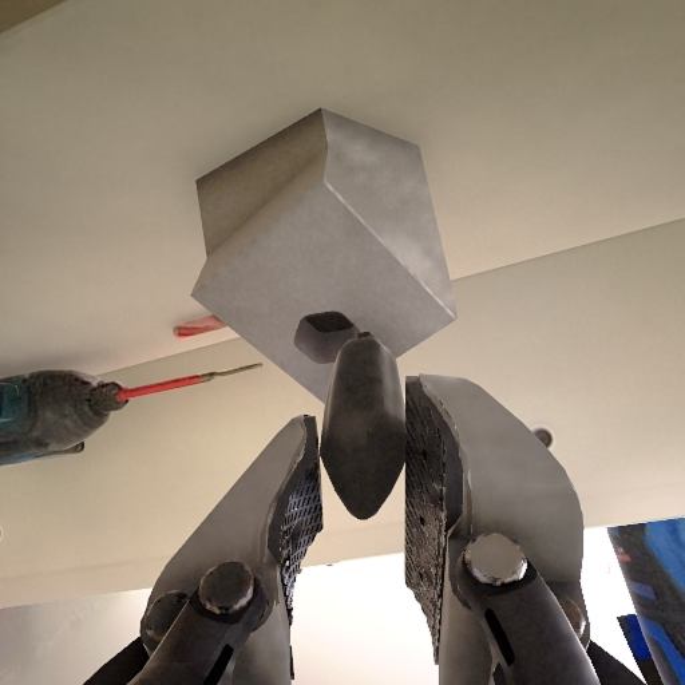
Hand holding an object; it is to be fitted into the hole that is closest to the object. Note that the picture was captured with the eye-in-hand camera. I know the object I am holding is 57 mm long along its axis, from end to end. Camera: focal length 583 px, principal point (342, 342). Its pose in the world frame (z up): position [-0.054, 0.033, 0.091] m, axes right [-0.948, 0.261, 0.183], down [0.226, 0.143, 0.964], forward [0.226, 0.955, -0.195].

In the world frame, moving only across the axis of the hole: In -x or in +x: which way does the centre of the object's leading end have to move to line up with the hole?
+x

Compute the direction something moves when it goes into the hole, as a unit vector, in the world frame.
[0.00, 0.68, -0.74]

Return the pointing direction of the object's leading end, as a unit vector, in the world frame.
[0.01, 0.69, -0.73]

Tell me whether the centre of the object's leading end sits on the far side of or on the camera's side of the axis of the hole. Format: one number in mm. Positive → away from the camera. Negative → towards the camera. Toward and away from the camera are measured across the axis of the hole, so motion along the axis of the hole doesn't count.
-4

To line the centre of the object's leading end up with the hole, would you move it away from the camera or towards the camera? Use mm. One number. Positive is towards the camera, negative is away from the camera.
-4

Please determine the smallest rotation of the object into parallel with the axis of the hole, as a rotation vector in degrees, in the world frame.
[-1, 0, 0]

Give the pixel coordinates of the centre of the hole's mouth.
(327, 338)

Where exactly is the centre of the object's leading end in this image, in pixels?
(364, 339)

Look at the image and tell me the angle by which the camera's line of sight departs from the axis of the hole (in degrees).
38°

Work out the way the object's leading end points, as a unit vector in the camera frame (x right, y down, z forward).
[0.04, -0.60, 0.80]

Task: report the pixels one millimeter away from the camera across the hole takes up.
2.8

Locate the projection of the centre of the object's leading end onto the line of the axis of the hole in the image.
(326, 347)

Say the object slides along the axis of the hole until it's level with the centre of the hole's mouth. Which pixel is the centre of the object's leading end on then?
(365, 330)

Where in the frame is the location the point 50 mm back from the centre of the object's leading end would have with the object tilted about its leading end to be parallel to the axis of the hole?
(362, 488)
